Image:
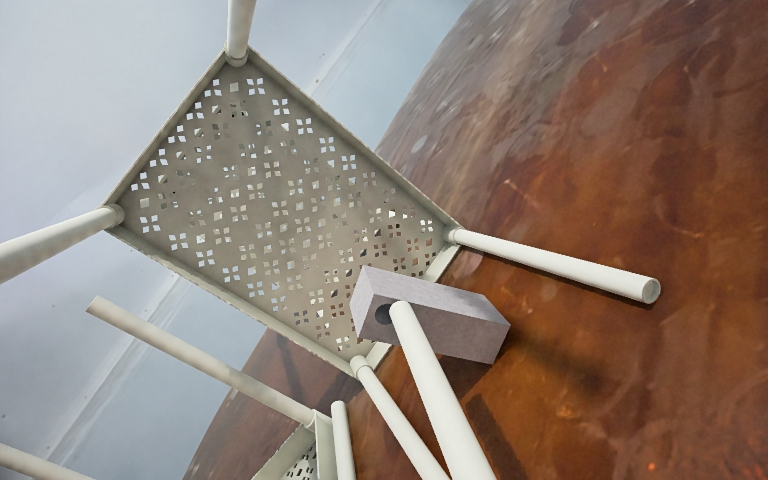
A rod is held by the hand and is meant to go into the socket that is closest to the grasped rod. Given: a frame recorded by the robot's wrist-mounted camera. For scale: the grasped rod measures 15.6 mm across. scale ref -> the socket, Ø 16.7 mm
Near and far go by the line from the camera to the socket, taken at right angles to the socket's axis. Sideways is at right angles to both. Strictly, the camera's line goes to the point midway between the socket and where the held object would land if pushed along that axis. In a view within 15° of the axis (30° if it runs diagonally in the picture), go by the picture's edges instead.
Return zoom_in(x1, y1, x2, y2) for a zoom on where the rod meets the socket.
zoom_in(350, 260, 450, 360)
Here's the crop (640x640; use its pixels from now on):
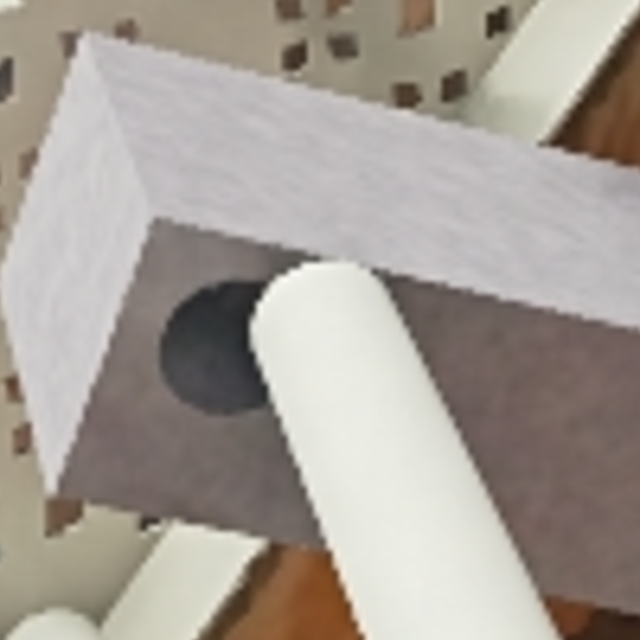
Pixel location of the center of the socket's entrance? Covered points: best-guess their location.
(233, 347)
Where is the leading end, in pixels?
(323, 325)
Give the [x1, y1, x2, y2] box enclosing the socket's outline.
[158, 279, 308, 414]
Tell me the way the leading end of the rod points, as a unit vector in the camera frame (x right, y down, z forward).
[-0.17, -0.32, 0.93]
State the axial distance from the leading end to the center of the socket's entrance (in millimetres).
6.7
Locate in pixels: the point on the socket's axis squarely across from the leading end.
(245, 377)
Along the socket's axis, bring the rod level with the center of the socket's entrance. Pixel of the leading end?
(309, 296)
